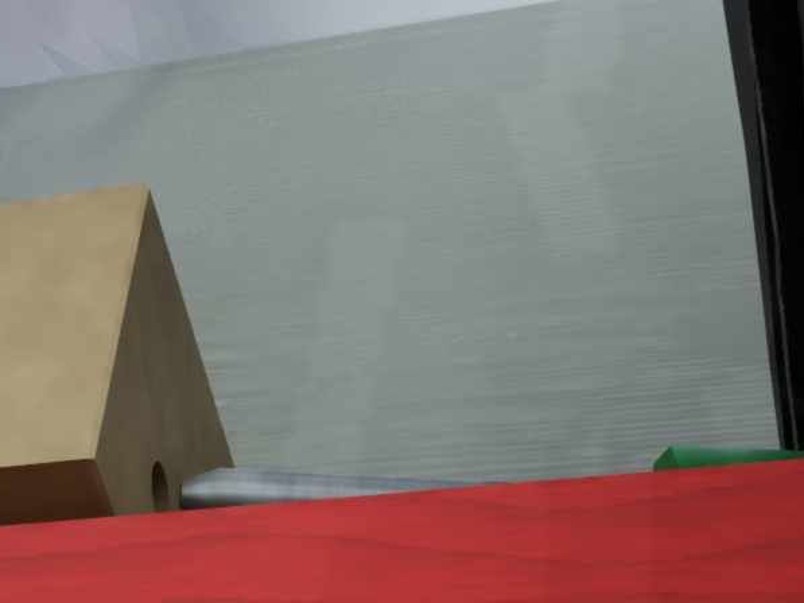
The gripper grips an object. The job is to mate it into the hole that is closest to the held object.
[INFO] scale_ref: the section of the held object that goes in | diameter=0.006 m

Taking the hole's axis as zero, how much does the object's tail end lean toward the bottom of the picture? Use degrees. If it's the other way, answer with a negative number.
8

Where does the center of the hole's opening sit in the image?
(160, 493)

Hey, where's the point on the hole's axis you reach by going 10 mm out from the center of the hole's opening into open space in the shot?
(254, 484)

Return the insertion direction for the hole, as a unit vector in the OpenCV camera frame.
[-0.94, 0.13, 0.31]

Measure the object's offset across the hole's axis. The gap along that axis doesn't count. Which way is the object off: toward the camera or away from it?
Toward the camera, 2 mm.

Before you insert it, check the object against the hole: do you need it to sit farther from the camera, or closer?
Farther

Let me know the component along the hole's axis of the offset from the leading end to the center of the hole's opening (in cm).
0.2

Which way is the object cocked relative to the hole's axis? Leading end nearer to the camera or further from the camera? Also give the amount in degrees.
13 degrees nearer

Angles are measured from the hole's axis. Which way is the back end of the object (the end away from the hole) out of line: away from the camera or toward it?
Away from the camera

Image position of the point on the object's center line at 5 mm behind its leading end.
(227, 497)

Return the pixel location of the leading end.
(178, 495)

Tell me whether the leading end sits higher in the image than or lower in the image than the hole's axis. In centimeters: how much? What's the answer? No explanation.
0.0 cm

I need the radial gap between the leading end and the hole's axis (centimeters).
0.2
